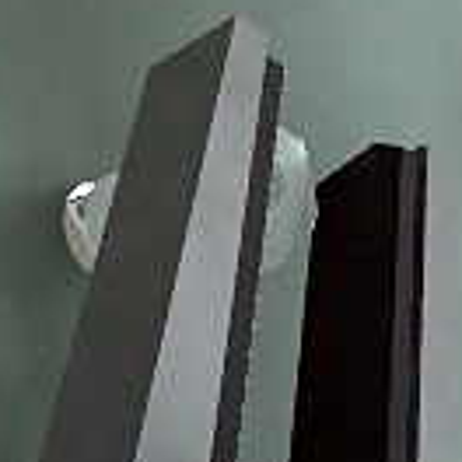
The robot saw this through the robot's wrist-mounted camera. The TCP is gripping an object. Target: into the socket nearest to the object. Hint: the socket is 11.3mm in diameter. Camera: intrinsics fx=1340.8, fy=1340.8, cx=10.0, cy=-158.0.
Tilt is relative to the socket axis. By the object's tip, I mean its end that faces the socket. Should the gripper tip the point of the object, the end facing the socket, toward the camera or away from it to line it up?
Toward the camera
